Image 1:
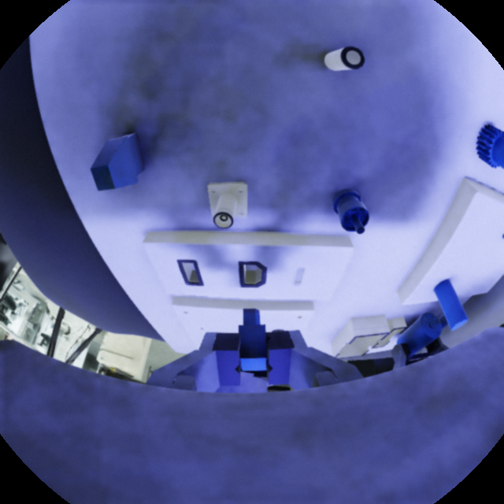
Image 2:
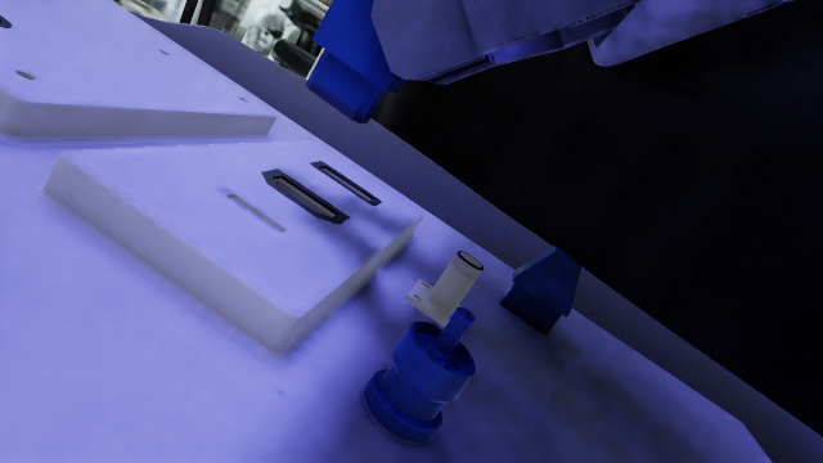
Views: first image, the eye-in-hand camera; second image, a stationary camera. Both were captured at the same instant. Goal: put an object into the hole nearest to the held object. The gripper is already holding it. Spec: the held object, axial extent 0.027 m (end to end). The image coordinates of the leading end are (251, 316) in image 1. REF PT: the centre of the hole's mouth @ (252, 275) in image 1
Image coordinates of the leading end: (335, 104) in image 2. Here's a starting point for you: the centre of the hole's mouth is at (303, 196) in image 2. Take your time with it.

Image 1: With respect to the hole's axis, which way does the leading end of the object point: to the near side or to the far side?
Far side

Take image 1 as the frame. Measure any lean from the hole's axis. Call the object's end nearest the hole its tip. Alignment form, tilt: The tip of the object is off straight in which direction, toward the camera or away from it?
The tip is off straight by 2° away from the camera.

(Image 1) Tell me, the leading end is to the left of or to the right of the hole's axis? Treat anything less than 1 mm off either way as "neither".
neither

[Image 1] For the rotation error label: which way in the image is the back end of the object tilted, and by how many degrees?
Right, 4°

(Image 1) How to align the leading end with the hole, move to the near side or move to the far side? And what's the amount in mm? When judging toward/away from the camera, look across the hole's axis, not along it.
Near side, 4.5 mm

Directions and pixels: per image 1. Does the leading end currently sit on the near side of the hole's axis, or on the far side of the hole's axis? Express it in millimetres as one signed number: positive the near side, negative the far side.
-4.5
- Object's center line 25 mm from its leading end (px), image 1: (253, 361)
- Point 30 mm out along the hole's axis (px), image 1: (250, 322)
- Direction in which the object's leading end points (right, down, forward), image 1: [-0.03, -0.68, 0.73]
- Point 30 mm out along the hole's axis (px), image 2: (363, 94)
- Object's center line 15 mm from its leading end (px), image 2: (366, 50)
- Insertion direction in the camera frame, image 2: [-0.53, 0.81, 0.25]
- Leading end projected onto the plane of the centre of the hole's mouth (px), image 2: (288, 186)
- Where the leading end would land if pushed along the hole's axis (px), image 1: (253, 280)

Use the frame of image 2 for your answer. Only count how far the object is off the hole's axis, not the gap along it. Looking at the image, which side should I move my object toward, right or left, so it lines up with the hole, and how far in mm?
Right, 4.5 mm

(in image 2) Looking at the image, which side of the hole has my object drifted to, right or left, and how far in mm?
Left, 4.5 mm
